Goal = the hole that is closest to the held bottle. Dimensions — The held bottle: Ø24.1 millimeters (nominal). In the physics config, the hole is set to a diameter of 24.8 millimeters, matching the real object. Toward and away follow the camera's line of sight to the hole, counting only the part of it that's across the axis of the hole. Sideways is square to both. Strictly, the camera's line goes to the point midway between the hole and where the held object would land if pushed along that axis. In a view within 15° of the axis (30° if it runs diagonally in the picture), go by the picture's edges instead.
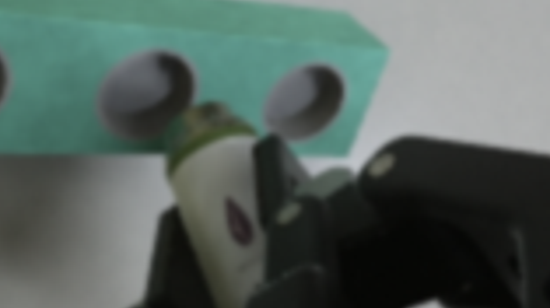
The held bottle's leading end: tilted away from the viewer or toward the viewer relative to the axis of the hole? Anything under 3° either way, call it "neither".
toward
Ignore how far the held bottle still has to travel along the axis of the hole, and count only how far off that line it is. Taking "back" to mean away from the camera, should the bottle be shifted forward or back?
forward
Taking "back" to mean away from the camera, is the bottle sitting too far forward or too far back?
too far back
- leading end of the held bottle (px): [199, 125]
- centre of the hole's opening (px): [148, 95]
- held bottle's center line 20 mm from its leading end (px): [230, 195]
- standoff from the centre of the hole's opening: 1.2 cm
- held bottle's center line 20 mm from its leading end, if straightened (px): [230, 177]
